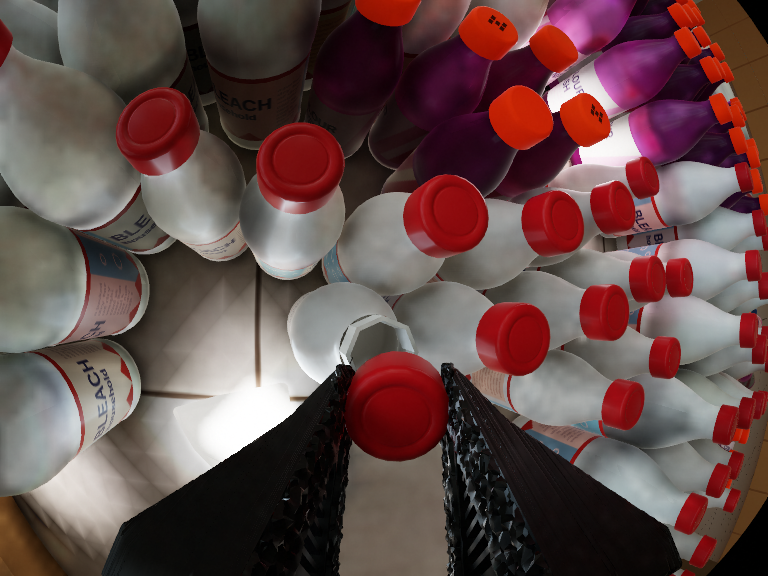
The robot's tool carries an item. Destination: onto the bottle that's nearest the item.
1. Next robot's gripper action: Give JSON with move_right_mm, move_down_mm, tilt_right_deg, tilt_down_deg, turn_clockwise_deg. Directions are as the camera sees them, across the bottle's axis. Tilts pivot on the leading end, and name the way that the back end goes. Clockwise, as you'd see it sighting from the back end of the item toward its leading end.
{"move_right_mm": -1.6, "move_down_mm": -12.4, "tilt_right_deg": 20, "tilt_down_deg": -7, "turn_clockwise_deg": 0}
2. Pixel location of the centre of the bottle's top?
(383, 353)
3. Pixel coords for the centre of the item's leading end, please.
(396, 398)
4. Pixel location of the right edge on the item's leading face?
(445, 399)
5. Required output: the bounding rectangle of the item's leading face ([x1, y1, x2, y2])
[348, 351, 446, 440]
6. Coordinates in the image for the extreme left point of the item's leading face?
(347, 395)
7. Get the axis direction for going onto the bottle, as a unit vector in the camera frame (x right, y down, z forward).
[-0.30, 0.05, 0.95]
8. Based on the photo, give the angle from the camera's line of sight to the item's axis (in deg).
23
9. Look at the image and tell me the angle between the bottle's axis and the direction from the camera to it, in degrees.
19
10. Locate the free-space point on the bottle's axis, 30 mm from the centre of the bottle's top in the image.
(422, 371)
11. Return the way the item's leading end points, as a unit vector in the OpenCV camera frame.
[0.04, -0.06, 1.00]
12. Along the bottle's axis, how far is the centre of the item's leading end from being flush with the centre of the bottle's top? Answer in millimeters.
8.5 mm
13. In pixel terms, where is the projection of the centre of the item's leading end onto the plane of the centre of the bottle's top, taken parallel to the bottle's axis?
(388, 391)
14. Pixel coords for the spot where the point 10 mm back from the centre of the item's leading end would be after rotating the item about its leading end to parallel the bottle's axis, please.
(409, 407)
